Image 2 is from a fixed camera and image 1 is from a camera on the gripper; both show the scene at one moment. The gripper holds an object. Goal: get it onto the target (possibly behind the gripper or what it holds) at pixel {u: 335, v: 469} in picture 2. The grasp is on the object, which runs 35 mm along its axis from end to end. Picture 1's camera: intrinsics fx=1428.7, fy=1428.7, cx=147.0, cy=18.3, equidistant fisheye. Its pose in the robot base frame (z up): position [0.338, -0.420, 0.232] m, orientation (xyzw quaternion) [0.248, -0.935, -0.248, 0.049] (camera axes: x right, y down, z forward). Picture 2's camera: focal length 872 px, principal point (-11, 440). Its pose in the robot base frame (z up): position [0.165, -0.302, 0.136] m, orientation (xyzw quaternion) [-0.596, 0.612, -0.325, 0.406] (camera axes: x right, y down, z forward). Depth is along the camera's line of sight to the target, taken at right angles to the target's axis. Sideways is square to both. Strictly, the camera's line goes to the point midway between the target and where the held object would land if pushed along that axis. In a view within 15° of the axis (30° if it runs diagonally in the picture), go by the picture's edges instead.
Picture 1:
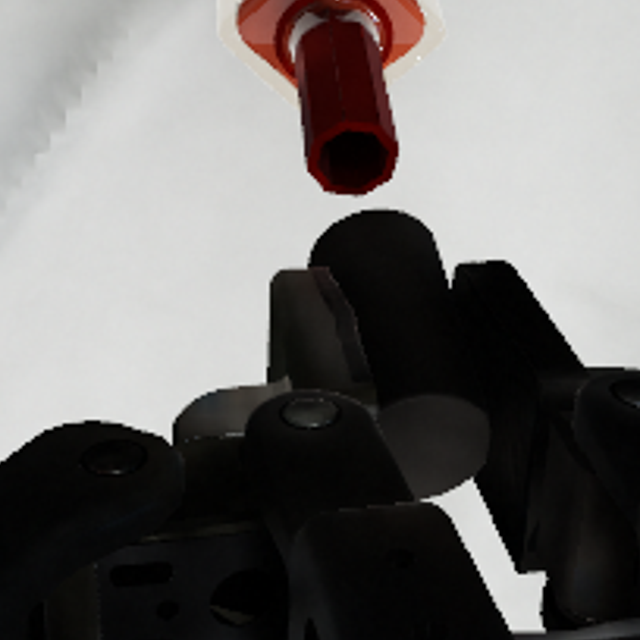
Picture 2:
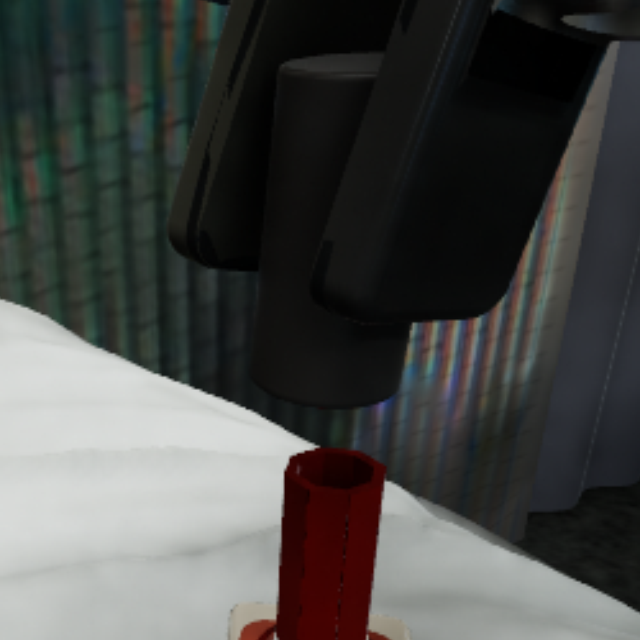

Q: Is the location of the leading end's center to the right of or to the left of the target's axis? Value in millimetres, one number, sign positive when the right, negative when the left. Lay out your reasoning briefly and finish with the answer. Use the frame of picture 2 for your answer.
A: Leading end at (322, 377), target at (335, 469)
Gap along the axis ≈ 15.2 mm
Pushed straight on, it lands at (314, 487)
Its miss has a component of 18.9 px to the left
Scale that way ≈ 8.35 px/mm
Offset = 18.9 / 8.35 = 2.3 mm
=> -2.3
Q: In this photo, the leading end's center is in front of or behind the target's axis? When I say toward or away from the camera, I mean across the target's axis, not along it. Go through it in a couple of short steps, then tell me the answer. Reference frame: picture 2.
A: Picture 2: leading end at (322, 377), target at (335, 469)
Picture 1: leading end at (372, 261), target at (352, 159)
Let g be the gap along the axis, d the offset away from picture 2's camera, and s the offset to the right in picture 2
s ≈ -2.3 mm
In picture 2 it looks 10.7 mm out along the axis: 0.87 g + 0.49 d + 0.01 s = 10.7
In picture 1 it looks 13.2 mm out along the axis: 0.58 g - 0.7 d - 0.42 s = 13.2
Solving: g = 15.1 mm, d = -5.0 mm
=> In front
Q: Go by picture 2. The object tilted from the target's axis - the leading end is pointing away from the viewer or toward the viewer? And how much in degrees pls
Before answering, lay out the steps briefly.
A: Leading end at (322, 377)
30 mm back along its center line: (360, 110)
If it were straight, that would be at (341, 110)
The difference has a component of 0.5 px toward the viewer
At about 1.57 px/mm, that's 0.5 / 1.57 = 0.3 mm
Its back end leans asin(0.3 / 30) = 1° that way, so its leading end points away from the viewer
=> 1 degree away
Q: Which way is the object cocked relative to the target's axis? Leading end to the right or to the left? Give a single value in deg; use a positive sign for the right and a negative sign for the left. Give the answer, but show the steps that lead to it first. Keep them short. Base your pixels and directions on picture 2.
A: Leading end at (322, 377)
30 mm back along its center line: (360, 110)
If it were straight, that would be at (341, 110)
The difference has a component of 19.3 px to the right
At about 10.58 px/mm, that's 19.3 / 10.58 = 1.8 mm
Its back end leans asin(1.8 / 30) = 3° that way, so its leading end points to the left
=> -3
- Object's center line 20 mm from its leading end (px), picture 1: (398, 364)
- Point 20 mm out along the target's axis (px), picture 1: (367, 252)
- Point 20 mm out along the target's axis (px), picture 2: (347, 325)
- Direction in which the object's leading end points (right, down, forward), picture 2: [0.06, 0.87, 0.49]
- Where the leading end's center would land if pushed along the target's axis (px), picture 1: (362, 190)
